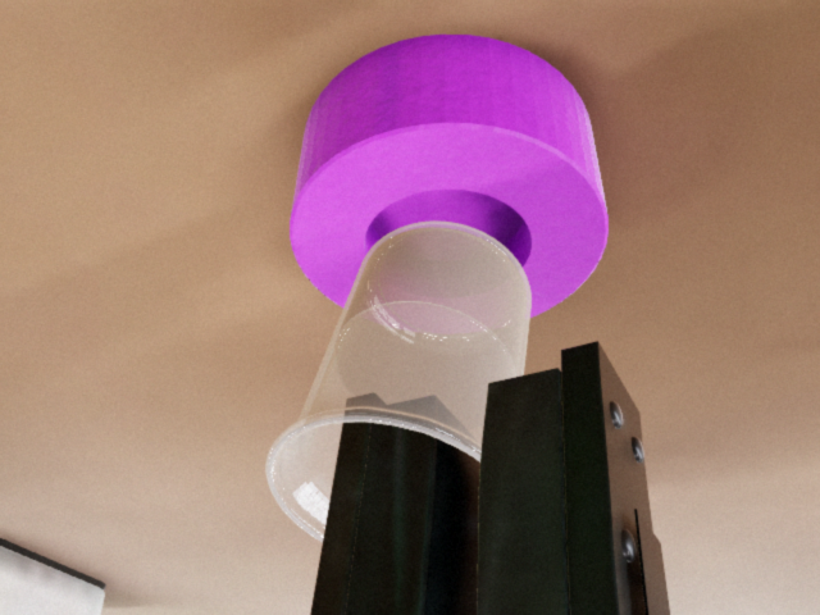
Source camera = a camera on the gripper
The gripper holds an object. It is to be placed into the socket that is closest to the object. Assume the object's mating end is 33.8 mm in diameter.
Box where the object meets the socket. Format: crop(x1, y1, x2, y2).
crop(240, 90, 740, 590)
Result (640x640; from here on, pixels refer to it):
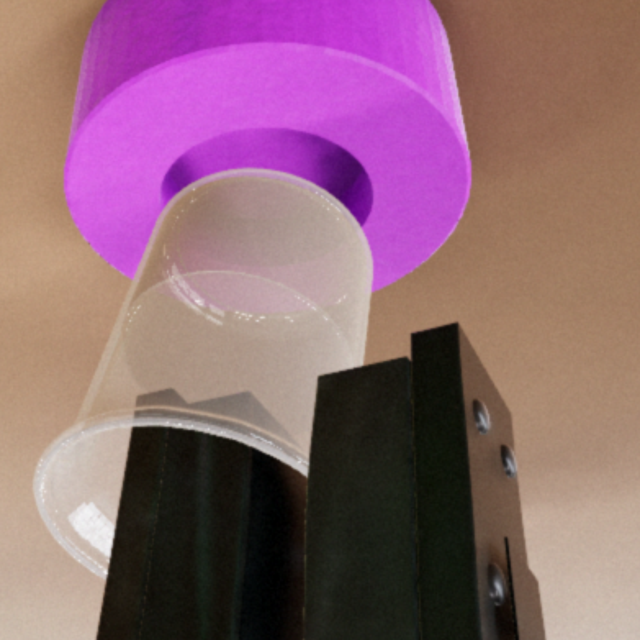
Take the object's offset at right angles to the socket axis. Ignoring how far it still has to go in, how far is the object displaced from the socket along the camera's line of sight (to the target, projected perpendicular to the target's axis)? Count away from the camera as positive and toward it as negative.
-2.2 mm
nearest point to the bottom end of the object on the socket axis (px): (266, 258)
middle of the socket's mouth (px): (265, 203)
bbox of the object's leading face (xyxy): [162, 162, 368, 325]
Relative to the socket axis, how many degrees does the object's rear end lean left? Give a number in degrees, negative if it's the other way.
9
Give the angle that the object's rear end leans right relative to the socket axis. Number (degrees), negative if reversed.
-9
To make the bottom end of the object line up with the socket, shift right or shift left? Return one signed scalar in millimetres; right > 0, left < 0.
0.3
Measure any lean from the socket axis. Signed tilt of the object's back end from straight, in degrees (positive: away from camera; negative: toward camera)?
-13°
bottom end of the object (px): (263, 249)
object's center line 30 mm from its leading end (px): (226, 394)
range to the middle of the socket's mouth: 15.1 cm
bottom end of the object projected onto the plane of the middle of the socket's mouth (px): (263, 195)
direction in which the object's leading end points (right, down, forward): [0.20, -0.65, 0.73]
